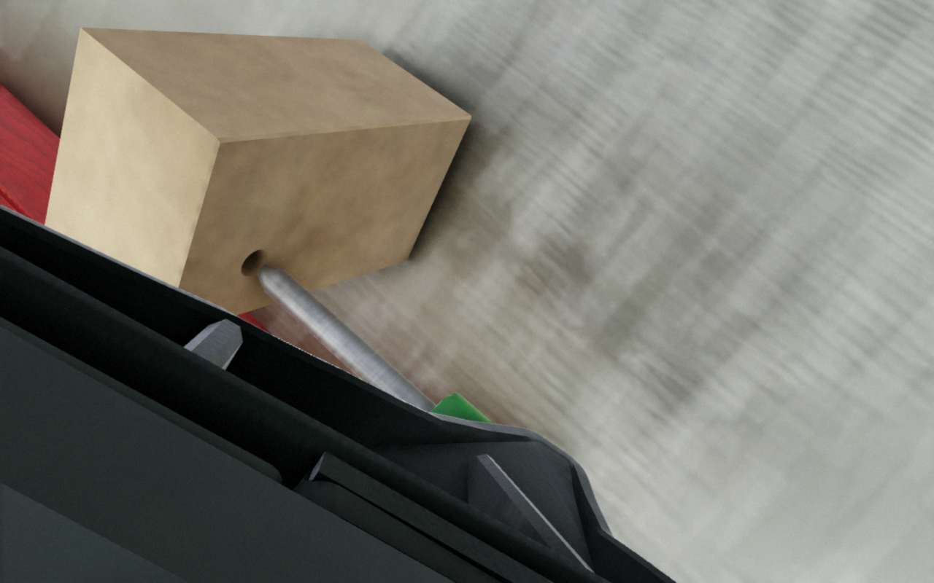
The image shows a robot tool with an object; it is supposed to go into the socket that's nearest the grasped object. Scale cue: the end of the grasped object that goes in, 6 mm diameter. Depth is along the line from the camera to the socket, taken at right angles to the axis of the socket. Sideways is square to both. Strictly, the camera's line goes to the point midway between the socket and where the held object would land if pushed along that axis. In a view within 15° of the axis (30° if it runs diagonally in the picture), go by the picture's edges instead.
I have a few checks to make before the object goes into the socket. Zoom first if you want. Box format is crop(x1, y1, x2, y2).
crop(200, 240, 350, 390)
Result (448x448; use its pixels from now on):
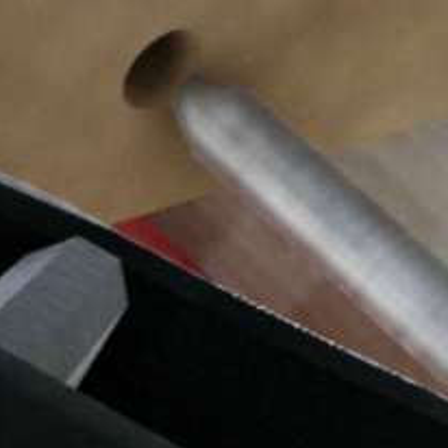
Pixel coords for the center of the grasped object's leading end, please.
(185, 89)
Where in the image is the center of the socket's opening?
(162, 69)
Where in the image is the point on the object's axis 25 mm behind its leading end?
(436, 315)
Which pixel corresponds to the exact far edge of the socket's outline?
(181, 86)
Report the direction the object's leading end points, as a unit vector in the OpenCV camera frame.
[-0.74, -0.61, 0.28]
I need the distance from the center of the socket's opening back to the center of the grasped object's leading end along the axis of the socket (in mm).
0.4 mm
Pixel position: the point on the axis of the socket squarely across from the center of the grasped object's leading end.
(166, 72)
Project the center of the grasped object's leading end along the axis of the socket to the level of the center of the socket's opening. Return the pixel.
(181, 85)
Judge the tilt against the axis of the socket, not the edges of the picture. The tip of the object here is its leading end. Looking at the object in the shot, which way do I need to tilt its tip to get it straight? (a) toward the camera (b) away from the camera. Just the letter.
b
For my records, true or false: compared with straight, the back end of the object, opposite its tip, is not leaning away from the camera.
False
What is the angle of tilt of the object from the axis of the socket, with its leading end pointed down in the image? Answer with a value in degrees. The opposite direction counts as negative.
-1
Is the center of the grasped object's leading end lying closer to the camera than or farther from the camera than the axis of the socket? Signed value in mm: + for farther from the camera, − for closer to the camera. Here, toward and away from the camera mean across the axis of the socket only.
3.3
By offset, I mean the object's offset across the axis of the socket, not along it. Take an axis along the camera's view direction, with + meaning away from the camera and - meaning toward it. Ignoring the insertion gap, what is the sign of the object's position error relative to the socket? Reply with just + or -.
+
